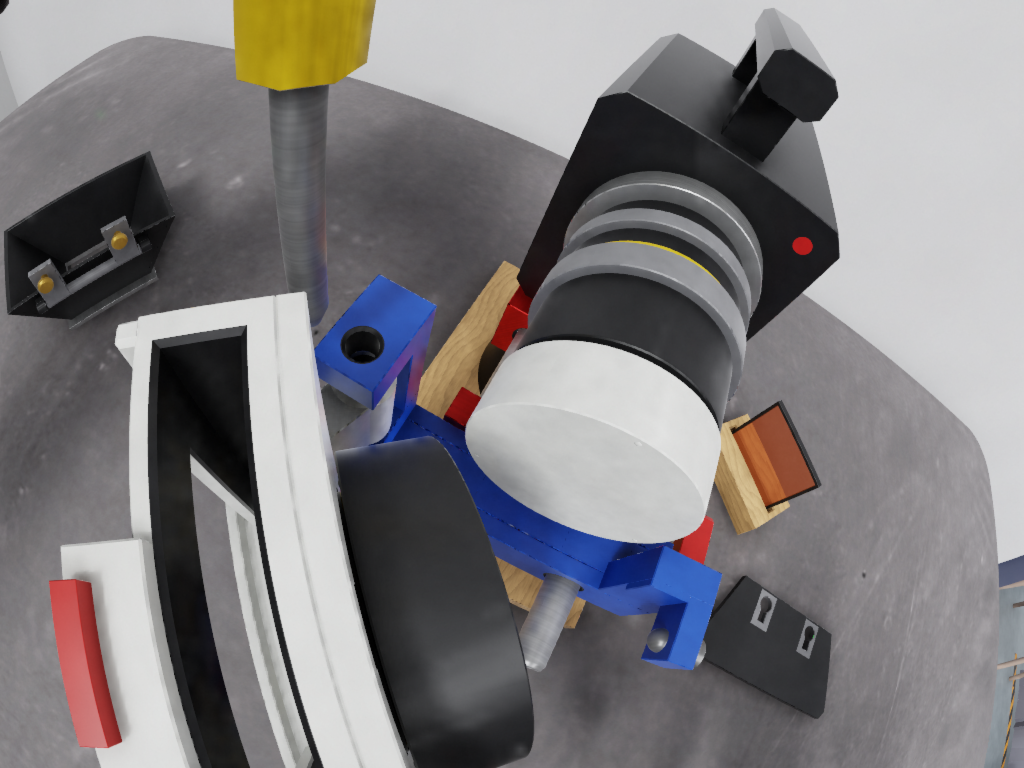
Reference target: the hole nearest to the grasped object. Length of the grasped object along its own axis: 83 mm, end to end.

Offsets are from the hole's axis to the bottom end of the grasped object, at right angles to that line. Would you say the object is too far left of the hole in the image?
Yes
